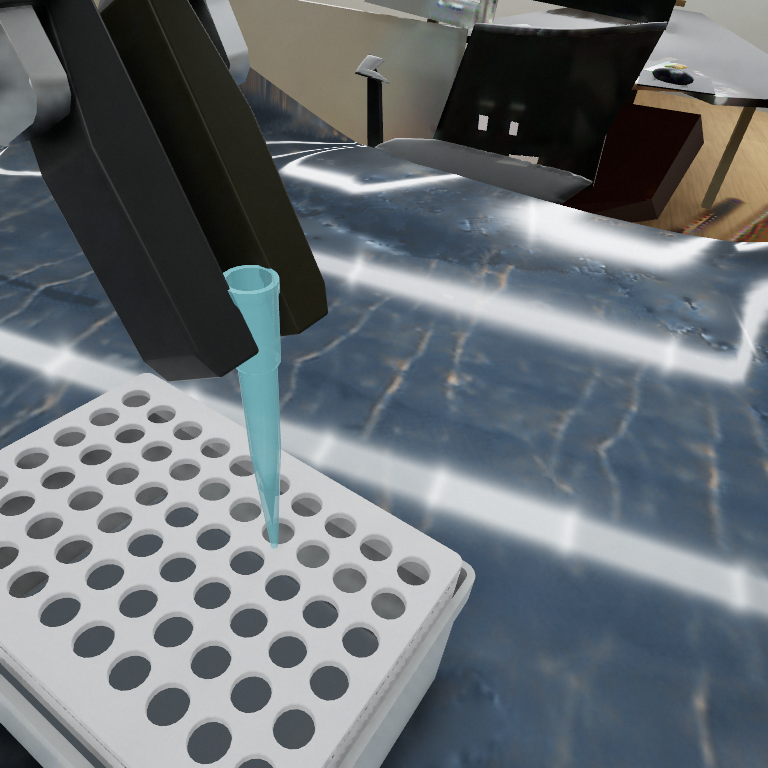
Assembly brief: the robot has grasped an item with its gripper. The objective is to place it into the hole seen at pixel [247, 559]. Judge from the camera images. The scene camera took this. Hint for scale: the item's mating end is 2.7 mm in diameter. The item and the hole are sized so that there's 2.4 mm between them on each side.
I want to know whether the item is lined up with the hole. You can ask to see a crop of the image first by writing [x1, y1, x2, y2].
[180, 430, 340, 590]
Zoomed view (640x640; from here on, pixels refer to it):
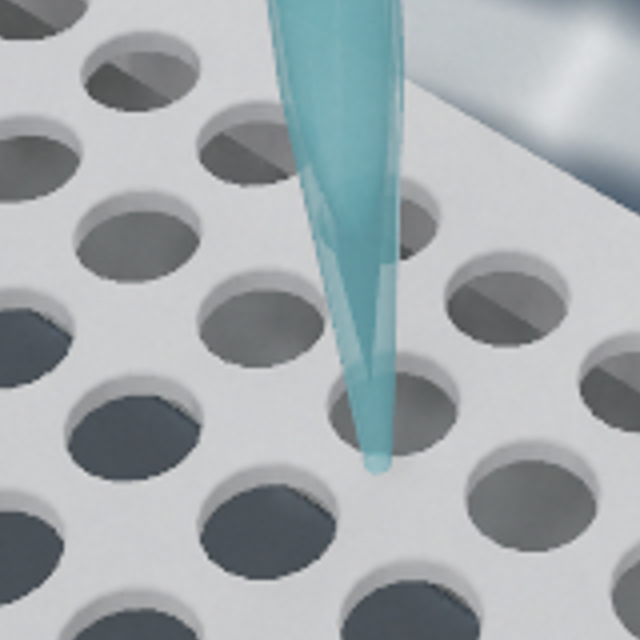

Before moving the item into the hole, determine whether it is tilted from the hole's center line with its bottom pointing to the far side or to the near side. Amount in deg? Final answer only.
1° to the far side

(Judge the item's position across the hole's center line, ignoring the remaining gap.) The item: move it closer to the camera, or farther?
Closer

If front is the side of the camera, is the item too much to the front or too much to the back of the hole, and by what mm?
Too much to the back, 2.3 mm.

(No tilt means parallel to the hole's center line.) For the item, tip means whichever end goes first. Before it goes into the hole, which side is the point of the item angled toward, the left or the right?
It's angled toward the right.

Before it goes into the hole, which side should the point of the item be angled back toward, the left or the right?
It should be angled back toward the left.

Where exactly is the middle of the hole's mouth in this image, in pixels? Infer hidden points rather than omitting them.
[268, 519]

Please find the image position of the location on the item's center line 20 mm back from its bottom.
[357, 229]

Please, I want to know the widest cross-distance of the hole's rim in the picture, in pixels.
141

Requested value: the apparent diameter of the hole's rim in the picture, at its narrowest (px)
113

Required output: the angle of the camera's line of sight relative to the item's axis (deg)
36

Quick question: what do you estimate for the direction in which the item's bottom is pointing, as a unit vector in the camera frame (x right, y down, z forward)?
[-0.06, 0.77, 0.63]

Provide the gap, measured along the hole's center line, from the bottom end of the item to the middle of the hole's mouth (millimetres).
1.5

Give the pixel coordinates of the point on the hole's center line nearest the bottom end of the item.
[267, 502]

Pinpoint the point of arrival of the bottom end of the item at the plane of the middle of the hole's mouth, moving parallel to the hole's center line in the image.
[377, 479]
